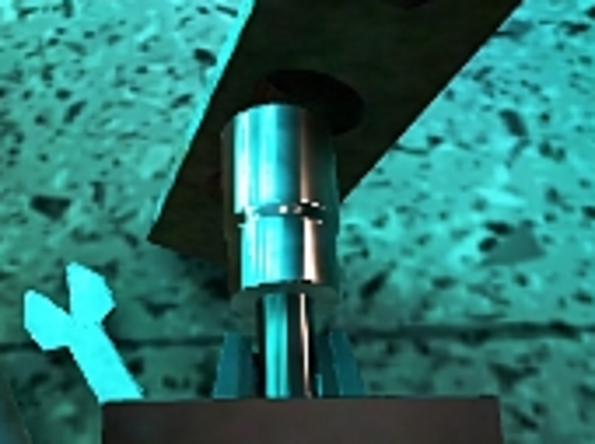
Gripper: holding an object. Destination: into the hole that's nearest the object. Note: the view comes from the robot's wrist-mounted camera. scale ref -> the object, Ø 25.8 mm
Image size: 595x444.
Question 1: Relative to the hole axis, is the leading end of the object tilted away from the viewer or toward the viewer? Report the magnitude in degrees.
away, 1.8°
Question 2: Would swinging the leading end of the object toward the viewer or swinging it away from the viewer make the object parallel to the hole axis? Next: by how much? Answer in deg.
toward, 1.8°
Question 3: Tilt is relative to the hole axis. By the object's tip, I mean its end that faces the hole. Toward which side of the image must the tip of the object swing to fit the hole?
Right
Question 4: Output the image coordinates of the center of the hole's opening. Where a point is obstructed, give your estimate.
[307, 104]
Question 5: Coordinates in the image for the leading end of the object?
[276, 133]
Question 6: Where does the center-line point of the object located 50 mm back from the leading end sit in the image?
[287, 340]
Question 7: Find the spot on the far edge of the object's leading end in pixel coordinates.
[271, 161]
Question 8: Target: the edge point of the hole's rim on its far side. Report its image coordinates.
[299, 134]
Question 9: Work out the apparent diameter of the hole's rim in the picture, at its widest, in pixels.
116 px
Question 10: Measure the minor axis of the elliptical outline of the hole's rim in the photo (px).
65 px
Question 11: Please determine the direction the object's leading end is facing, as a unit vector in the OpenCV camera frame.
[0.00, -0.82, 0.58]
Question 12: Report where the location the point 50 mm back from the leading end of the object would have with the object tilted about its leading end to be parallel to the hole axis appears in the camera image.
[229, 335]
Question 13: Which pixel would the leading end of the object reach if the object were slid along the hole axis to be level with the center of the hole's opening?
[285, 97]
